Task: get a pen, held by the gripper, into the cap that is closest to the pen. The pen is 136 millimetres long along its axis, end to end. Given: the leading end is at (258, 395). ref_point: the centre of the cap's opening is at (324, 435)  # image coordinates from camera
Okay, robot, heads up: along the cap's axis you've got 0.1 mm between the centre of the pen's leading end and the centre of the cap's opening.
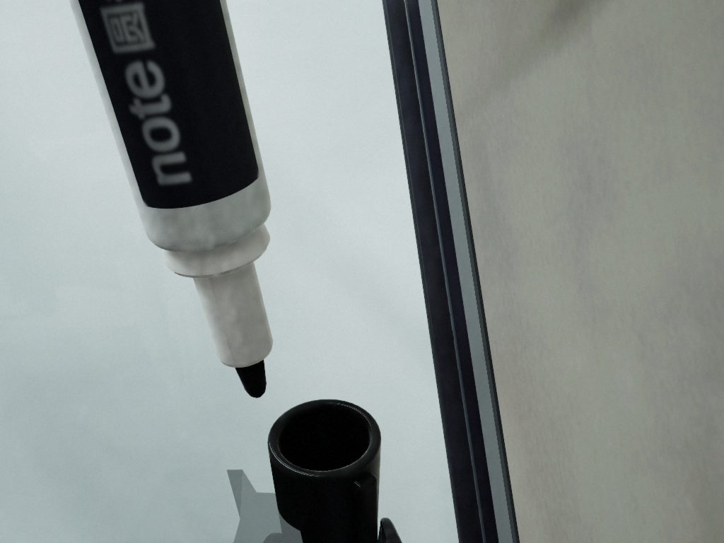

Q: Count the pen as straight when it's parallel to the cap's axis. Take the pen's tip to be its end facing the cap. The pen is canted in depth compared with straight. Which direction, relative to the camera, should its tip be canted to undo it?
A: Away from the camera
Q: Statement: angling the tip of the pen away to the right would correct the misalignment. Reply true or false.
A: false
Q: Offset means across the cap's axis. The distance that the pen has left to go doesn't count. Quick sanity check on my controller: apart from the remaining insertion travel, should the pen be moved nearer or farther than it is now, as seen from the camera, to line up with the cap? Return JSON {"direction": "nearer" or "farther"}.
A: {"direction": "nearer"}
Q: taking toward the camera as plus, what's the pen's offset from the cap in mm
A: -9 mm
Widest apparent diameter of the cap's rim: 93 px
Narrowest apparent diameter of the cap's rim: 64 px
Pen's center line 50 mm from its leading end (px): (154, 17)
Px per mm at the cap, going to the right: 8.0
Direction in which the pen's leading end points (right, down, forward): [0.15, 0.85, 0.50]
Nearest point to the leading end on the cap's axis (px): (324, 434)
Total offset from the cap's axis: 12 mm
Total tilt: 8 degrees
